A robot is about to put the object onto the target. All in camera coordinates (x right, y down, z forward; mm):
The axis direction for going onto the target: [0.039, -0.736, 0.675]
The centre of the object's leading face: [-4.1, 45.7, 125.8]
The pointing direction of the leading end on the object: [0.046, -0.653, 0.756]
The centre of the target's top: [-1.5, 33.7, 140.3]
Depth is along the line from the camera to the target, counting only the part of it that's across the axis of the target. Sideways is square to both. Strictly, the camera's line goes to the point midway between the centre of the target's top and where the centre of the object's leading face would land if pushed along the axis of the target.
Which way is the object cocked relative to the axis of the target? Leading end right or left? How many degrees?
1° right
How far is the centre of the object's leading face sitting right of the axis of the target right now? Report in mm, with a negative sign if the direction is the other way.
-2
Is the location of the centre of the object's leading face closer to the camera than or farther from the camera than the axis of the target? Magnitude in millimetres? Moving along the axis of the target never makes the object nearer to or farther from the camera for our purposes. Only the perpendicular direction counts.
2 mm closer
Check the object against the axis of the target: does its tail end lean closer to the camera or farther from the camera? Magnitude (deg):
7° closer
